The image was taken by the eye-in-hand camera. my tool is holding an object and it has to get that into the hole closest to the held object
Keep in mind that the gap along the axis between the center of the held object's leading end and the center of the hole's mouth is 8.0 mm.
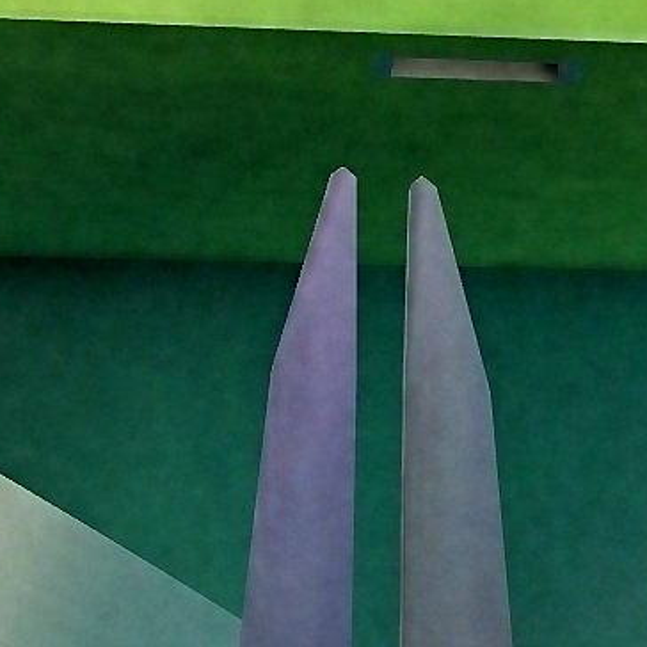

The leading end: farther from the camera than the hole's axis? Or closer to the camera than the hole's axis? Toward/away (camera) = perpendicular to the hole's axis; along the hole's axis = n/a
Closer

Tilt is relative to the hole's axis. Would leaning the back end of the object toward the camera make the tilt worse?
Yes

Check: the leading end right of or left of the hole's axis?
Left

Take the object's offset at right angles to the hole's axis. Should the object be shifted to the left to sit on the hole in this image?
No

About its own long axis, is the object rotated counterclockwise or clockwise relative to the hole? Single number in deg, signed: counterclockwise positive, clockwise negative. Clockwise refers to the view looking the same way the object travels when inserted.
-1

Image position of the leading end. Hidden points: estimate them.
(381, 168)

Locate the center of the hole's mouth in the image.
(477, 70)

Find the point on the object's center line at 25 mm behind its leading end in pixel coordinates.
(375, 546)

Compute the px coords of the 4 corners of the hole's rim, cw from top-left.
(393, 57), (568, 63), (557, 82), (390, 76)

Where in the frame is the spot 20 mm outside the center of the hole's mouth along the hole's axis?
(476, 351)

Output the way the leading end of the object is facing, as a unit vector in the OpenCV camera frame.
[0.00, -0.97, 0.25]

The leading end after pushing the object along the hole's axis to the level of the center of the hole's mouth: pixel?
(383, 55)

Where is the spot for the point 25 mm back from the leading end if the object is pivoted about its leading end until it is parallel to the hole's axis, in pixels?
(375, 545)
